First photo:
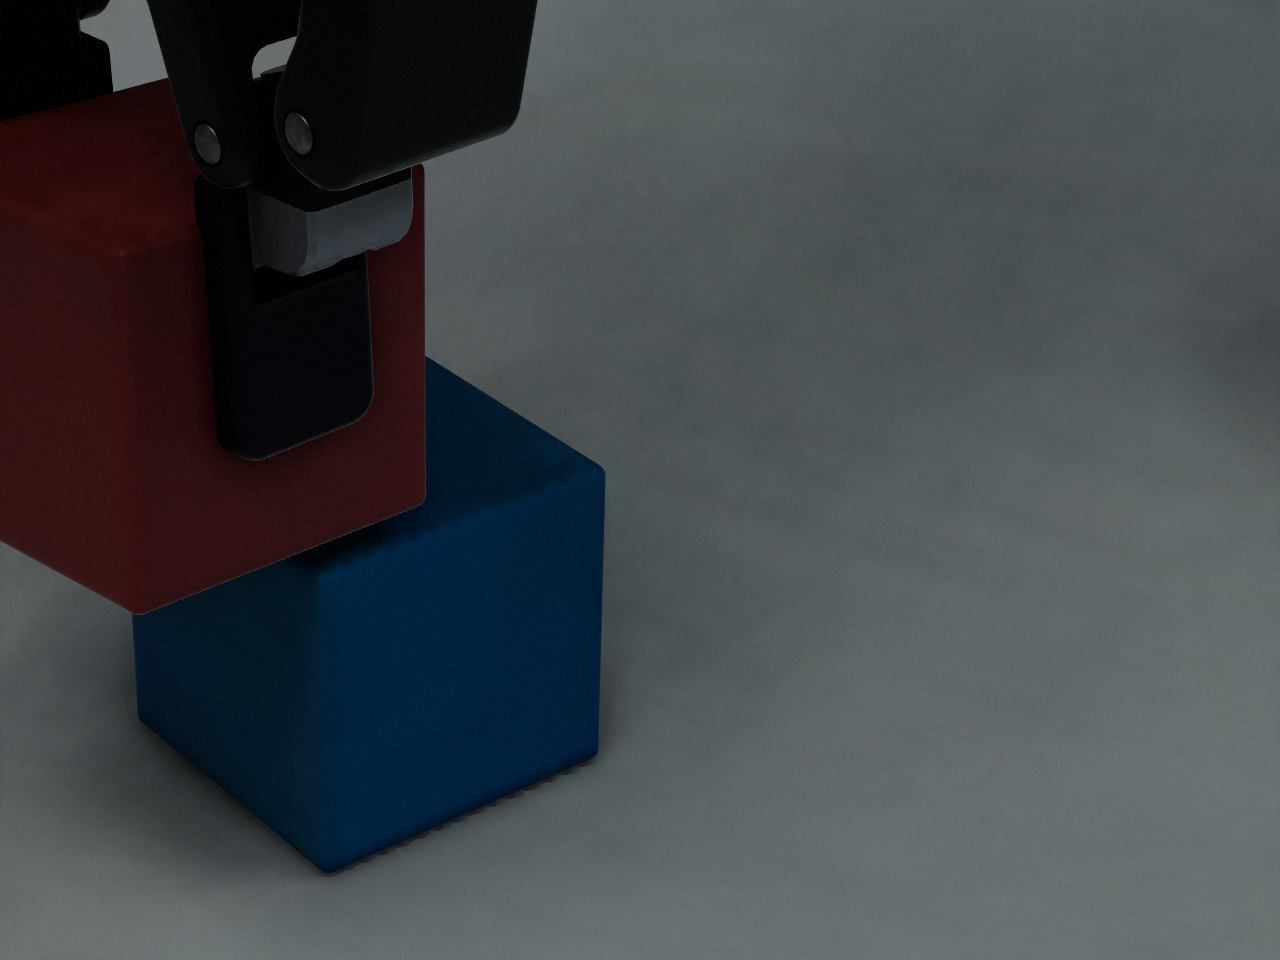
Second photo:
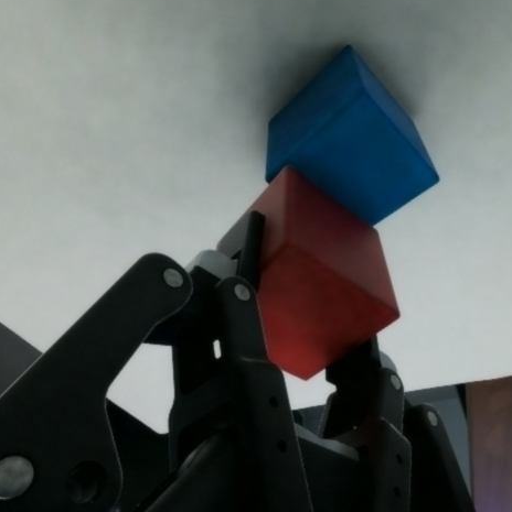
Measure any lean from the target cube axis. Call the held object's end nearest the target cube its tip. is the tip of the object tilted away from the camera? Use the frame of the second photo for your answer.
yes
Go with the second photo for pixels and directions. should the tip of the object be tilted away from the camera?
no
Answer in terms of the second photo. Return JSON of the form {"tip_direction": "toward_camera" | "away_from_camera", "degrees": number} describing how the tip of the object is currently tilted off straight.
{"tip_direction": "away_from_camera", "degrees": 4.6}
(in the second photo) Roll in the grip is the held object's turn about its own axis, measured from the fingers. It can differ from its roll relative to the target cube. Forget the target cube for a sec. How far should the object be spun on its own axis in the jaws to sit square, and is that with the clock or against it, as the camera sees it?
2.3 degrees with the clock
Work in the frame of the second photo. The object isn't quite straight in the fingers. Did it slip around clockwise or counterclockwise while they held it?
It slipped around counterclockwise, 2.3 degrees.
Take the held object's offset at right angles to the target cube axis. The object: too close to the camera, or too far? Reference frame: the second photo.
Too far
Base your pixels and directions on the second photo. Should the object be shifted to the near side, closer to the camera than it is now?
Yes
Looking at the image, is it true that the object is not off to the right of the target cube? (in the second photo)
Yes
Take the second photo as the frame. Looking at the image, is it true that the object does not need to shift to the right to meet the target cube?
No
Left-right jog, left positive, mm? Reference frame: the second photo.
-25.2 mm
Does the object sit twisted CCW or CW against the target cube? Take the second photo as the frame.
It sits twisted 5.9° CCW.
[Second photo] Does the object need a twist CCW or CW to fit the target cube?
It needs a 5.9° twist CW.
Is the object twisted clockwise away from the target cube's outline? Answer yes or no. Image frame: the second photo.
No
